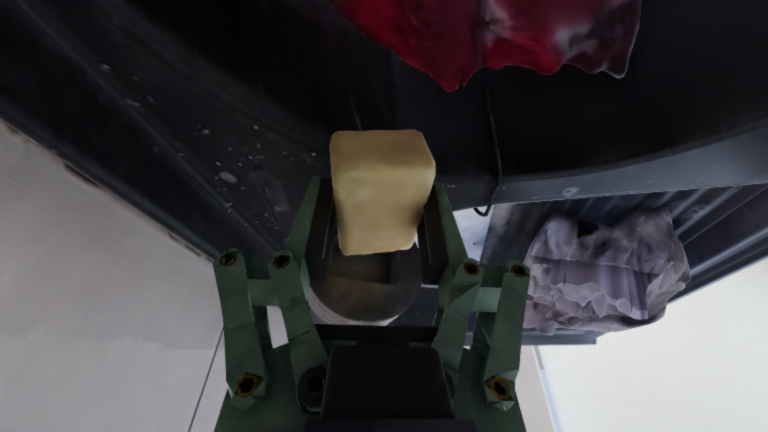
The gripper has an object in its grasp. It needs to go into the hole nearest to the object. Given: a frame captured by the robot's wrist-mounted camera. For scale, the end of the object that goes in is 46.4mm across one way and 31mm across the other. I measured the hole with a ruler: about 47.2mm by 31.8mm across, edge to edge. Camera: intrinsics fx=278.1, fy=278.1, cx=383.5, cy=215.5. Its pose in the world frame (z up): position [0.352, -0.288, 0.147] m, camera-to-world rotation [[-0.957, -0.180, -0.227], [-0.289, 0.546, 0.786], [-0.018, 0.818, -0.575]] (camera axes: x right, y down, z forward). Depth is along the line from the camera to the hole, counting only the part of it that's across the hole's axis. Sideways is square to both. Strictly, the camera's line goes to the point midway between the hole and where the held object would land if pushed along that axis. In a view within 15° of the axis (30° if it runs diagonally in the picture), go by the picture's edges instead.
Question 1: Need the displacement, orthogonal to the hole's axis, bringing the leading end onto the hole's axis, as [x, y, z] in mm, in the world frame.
[0.5, 0.0, 9.4]
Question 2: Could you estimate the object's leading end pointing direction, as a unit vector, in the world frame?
[-0.20, 0.98, 0.05]
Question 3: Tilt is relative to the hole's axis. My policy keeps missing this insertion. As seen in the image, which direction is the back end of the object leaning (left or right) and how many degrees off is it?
Left, 12 degrees
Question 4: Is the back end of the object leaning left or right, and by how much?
Left, 12°
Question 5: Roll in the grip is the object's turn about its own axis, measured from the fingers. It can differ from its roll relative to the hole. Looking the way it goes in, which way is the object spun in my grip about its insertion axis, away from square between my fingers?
Counterclockwise
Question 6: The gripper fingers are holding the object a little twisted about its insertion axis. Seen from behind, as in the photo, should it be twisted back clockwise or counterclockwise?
Clockwise
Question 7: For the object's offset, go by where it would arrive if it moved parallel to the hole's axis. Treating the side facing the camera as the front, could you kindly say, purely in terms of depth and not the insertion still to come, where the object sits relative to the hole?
Behind it
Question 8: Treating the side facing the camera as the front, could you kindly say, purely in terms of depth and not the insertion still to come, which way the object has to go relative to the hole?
Toward the front
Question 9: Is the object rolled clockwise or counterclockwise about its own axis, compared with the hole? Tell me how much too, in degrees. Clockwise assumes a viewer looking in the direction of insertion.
counterclockwise, 11°
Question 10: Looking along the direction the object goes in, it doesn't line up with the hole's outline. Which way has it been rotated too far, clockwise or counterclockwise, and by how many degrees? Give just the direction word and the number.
counterclockwise 11
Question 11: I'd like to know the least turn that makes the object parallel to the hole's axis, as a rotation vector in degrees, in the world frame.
[-3, 0, -12]
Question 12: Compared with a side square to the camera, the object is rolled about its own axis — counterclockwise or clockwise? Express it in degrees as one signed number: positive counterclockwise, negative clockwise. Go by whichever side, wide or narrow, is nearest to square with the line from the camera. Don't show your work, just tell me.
14
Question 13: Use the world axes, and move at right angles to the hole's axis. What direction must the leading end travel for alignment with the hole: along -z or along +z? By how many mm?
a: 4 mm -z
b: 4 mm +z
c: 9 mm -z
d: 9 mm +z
d
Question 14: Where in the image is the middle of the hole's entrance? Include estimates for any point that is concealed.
[367, 258]
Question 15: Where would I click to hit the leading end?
[374, 235]
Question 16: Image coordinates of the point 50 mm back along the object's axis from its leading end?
[380, 181]
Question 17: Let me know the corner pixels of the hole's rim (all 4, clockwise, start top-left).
[335, 232], [399, 243], [400, 285], [329, 276]
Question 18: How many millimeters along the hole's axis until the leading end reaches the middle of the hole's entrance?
15 mm
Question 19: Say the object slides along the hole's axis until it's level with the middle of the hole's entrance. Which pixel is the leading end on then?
[368, 246]
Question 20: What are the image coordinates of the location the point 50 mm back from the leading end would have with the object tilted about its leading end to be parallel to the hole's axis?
[399, 187]
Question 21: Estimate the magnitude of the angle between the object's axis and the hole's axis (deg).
12°
